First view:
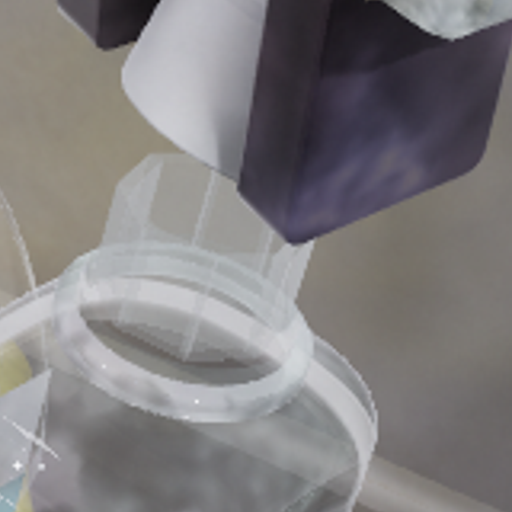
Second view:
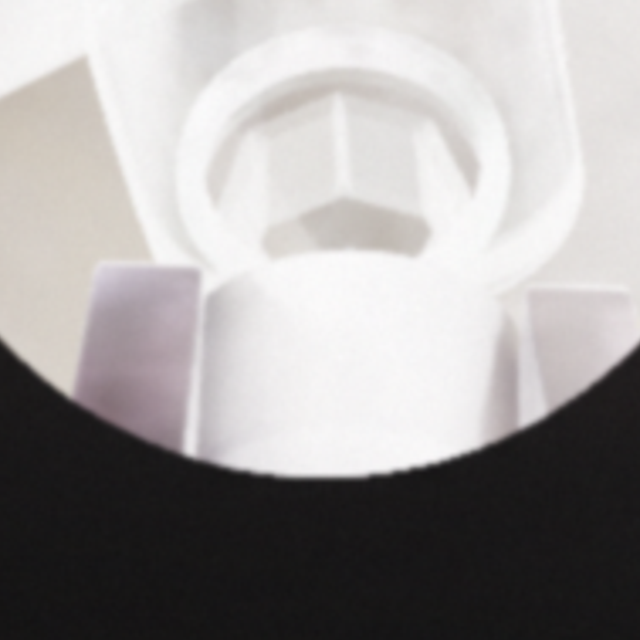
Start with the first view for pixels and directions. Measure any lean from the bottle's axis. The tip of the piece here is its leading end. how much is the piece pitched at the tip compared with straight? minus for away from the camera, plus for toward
+11°
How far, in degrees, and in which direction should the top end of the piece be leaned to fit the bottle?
12° to the left
